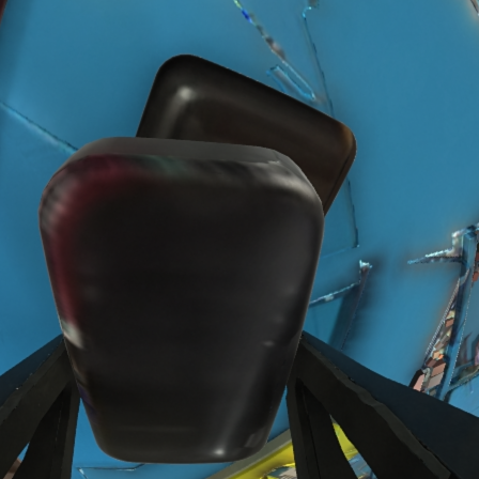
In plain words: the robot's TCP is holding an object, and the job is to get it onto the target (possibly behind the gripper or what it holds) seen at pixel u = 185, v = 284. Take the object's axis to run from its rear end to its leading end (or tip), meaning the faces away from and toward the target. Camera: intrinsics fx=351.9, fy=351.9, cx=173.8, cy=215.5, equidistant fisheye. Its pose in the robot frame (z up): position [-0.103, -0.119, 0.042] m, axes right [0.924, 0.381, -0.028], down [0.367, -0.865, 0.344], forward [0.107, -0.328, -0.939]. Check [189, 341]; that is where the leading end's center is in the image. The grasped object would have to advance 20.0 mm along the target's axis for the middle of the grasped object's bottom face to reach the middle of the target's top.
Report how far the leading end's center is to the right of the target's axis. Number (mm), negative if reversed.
1.2
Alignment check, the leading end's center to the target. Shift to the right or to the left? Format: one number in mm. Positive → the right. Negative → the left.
-1.2
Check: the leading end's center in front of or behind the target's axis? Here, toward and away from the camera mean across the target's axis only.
Behind
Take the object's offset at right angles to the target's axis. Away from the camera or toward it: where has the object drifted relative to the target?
Away from it
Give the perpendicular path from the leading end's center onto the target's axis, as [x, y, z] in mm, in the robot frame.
[-4.1, 6.4, 0.0]
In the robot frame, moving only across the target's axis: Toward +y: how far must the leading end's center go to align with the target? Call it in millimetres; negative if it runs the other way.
6.4
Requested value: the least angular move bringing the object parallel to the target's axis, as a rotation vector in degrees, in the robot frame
[-7, -4, 0]
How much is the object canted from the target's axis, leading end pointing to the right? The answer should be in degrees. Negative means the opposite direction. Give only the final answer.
-1
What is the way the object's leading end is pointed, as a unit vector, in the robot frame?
[-0.07, 0.12, -0.99]
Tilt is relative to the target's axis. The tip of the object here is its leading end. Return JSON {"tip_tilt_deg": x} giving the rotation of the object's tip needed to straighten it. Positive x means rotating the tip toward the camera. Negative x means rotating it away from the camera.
{"tip_tilt_deg": -8}
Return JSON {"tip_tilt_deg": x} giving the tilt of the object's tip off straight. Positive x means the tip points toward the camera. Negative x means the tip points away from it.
{"tip_tilt_deg": 8}
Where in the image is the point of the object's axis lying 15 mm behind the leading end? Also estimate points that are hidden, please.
[191, 383]
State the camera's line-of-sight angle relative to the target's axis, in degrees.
31°
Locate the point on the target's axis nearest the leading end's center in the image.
[185, 321]
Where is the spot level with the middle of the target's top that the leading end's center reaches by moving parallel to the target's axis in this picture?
[189, 303]
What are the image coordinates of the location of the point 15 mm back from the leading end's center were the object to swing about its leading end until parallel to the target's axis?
[190, 378]
